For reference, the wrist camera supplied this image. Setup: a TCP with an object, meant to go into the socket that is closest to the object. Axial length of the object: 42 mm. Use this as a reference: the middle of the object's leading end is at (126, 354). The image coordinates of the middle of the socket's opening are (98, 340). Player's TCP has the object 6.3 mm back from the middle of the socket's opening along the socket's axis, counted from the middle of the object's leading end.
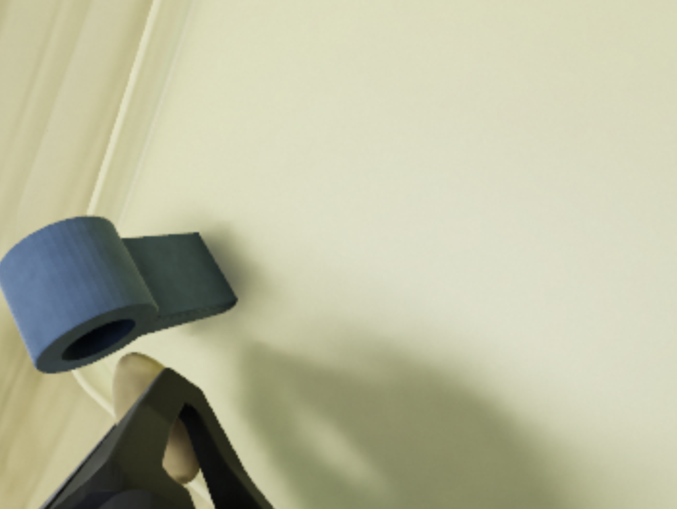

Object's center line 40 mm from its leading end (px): (185, 475)
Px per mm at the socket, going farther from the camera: 1.0
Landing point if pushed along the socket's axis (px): (117, 337)
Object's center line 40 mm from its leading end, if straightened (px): (185, 474)

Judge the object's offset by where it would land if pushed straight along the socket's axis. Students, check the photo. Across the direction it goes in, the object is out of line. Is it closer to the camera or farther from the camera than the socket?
Farther

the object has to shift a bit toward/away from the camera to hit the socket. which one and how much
toward, 5.5 mm

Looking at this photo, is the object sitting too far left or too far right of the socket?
It's sitting too far right.
